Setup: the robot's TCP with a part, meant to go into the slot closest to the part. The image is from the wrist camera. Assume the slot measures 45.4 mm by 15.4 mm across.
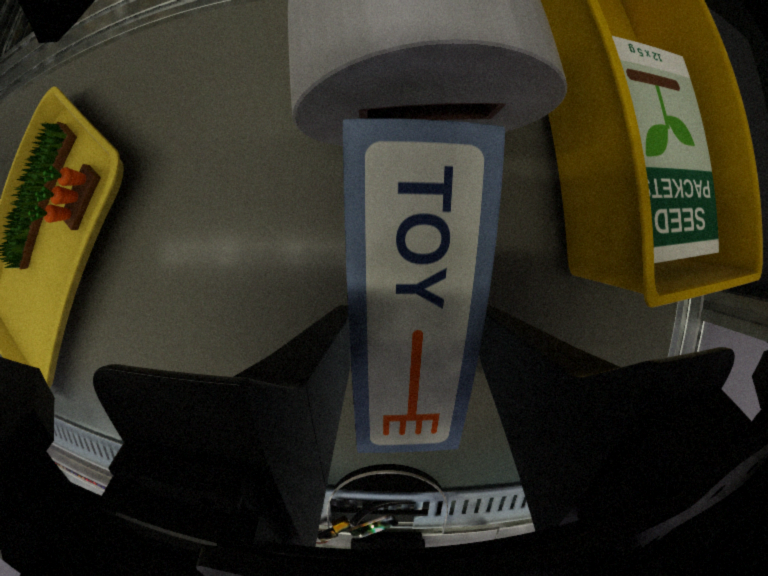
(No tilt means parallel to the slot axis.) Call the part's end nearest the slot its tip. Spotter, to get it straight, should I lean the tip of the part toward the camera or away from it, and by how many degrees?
Away from the camera, 15.1°

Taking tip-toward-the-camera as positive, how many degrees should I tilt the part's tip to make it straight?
-15.1 degrees

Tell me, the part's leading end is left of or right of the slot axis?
Left

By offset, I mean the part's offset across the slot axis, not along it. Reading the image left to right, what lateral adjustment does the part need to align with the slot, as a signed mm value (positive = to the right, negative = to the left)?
+3 mm

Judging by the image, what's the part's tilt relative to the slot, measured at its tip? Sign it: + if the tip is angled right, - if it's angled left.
9.5°

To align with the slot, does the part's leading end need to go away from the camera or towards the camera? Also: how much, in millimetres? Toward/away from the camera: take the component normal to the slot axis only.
Away, 29 mm

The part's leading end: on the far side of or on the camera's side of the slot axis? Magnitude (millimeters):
Camera's side, 29 mm

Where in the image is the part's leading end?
(423, 120)

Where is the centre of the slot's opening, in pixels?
(431, 112)

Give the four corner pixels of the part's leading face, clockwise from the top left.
(342, 118), (506, 126), (491, 127), (346, 121)

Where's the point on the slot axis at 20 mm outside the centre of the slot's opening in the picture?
(439, 165)

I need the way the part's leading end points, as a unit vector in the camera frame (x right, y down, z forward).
[0.01, -0.91, -0.42]

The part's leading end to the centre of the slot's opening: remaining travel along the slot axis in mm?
13 mm

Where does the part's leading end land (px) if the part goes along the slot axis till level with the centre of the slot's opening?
(417, 79)
